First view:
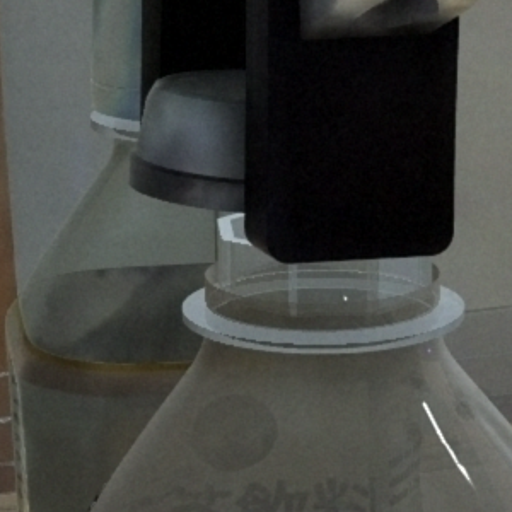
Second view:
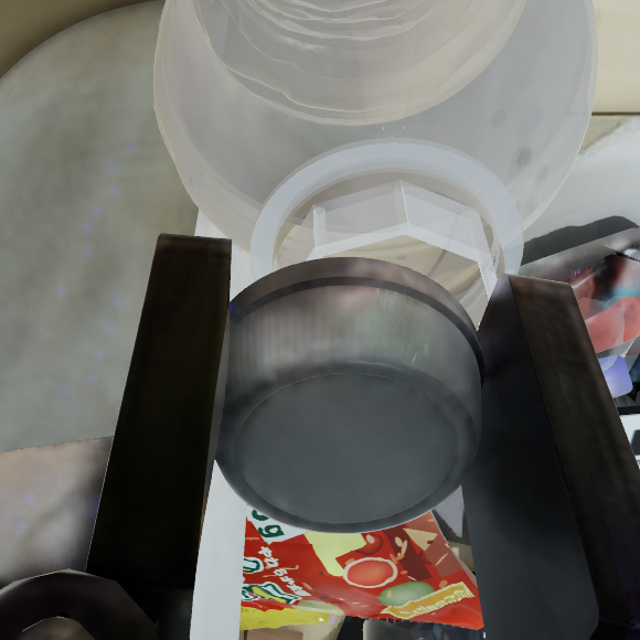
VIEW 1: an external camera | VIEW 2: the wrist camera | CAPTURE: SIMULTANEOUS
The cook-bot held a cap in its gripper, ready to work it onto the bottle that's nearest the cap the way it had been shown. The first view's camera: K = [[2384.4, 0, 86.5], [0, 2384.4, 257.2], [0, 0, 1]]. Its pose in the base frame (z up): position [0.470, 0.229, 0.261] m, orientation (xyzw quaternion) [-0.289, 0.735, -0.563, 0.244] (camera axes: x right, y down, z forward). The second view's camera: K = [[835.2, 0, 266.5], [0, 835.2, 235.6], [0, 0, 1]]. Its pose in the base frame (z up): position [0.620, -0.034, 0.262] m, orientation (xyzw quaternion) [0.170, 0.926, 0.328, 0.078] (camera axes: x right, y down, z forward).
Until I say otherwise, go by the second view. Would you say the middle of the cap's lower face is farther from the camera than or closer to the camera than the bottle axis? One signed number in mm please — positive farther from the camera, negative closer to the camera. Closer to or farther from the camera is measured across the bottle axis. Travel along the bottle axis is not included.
4.0
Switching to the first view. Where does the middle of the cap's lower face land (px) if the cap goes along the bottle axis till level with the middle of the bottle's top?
(262, 221)
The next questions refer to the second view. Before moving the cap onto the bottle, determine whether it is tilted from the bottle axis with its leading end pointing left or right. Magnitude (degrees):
1° left
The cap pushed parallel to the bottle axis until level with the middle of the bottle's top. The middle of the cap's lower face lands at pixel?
(339, 344)
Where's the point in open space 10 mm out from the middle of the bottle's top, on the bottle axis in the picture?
(399, 387)
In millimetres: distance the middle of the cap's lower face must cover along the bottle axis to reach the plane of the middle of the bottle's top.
3.7 mm
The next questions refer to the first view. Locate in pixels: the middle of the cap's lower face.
(262, 188)
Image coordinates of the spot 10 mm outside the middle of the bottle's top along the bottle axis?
(321, 136)
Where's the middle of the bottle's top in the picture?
(322, 225)
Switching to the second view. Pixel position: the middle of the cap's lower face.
(341, 369)
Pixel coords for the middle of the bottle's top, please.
(391, 314)
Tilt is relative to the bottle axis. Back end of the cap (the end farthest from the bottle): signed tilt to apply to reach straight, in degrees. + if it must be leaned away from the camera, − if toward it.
4°
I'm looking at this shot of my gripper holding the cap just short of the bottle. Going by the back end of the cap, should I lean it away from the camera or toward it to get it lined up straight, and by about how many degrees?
Away from the camera, 4°
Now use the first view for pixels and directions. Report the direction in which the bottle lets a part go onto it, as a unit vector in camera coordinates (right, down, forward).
[0.03, 0.97, 0.25]
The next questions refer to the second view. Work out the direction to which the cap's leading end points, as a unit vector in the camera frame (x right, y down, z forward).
[0.03, -0.58, 0.82]
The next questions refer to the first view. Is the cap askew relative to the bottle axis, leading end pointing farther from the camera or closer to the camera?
closer
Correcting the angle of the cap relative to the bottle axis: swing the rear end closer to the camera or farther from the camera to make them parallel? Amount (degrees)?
2° closer
